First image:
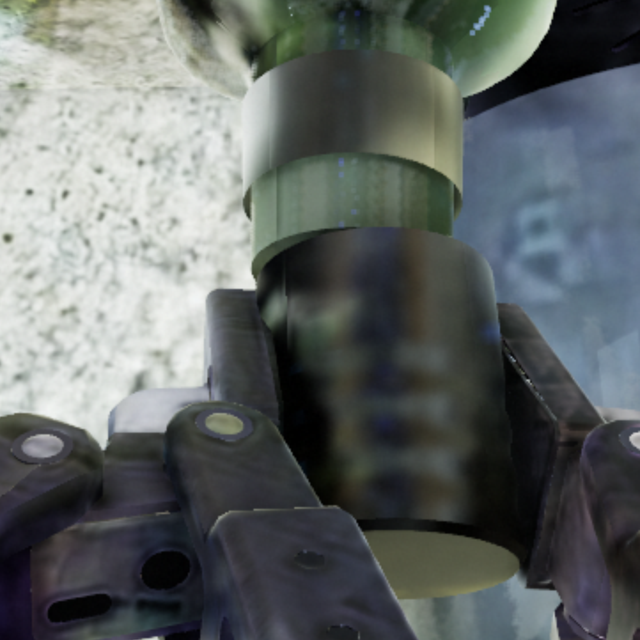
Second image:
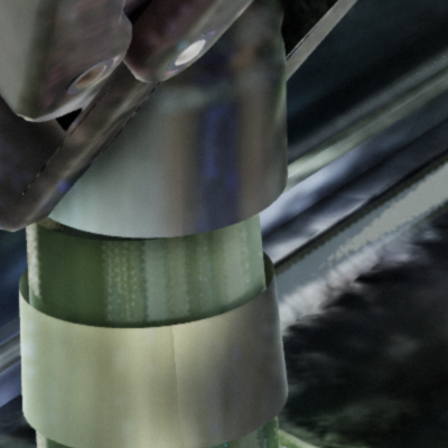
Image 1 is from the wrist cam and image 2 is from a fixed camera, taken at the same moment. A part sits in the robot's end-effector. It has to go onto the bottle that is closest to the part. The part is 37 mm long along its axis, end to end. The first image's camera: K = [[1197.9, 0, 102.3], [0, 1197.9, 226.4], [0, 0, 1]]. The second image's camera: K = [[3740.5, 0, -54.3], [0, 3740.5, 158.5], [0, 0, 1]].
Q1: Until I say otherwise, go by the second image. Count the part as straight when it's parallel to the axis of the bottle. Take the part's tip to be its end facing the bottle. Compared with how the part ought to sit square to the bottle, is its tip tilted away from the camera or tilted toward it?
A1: Away from the camera
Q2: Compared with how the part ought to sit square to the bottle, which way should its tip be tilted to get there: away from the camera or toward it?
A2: Toward it
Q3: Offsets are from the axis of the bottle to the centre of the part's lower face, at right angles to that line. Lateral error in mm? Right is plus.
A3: 1.8 mm
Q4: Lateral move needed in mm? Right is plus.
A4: -1.8 mm
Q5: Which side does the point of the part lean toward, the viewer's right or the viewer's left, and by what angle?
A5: The viewer's left, 2°
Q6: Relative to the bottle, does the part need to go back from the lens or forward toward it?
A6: Back from the lens, 4.7 mm.
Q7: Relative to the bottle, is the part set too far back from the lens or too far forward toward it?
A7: Too far forward toward the lens, 4.7 mm.
